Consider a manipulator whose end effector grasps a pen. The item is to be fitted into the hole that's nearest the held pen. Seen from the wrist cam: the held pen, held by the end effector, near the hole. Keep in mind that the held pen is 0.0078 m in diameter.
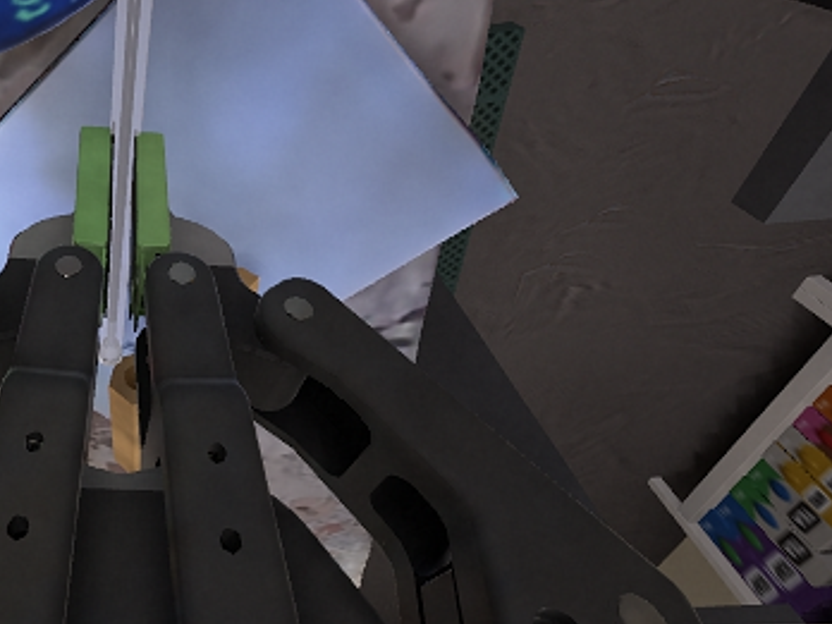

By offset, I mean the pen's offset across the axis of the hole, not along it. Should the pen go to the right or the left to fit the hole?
It should go to the right.
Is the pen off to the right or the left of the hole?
It's off to the left.
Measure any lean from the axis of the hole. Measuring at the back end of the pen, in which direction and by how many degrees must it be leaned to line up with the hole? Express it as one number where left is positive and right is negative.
+5°
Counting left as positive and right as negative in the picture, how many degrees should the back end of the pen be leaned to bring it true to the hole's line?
5°
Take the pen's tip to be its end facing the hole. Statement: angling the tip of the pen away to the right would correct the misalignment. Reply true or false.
true
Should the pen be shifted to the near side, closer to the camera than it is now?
Yes
